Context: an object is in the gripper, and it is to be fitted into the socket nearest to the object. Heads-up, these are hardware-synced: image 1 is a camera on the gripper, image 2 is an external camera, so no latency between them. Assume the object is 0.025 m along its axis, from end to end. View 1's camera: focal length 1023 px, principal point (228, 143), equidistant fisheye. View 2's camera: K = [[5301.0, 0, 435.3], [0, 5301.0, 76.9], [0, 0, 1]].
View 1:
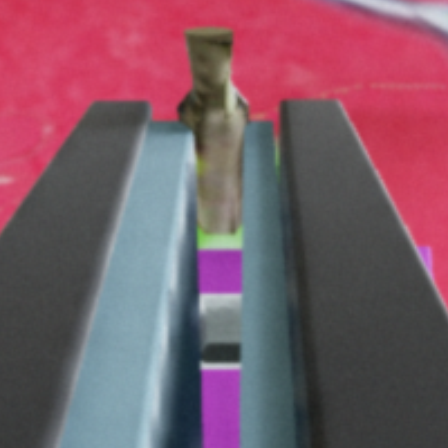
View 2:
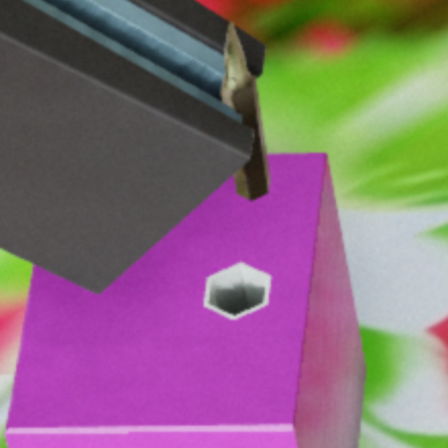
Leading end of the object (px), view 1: (220, 215)
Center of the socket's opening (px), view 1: (223, 330)
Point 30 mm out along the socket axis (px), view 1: (219, 197)
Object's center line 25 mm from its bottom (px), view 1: (208, 31)
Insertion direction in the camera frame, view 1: [0.01, 0.46, 0.89]
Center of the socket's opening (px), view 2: (237, 291)
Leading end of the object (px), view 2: (253, 187)
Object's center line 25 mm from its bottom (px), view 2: (230, 30)
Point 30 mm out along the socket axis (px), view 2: (200, 111)
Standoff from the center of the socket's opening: 17.3 mm
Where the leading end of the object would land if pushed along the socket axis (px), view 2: (274, 289)
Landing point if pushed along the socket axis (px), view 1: (222, 288)
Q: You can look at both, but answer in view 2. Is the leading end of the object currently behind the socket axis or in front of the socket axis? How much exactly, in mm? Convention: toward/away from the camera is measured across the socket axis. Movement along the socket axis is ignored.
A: In front, 0.9 mm
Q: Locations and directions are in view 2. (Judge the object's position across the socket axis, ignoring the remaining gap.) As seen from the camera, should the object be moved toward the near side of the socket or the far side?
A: far
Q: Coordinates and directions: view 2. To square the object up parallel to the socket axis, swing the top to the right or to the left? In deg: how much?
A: Left, 2°
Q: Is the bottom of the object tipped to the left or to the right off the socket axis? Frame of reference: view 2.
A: Left
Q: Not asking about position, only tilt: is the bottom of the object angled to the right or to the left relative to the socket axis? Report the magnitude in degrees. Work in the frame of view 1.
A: Right, 1°
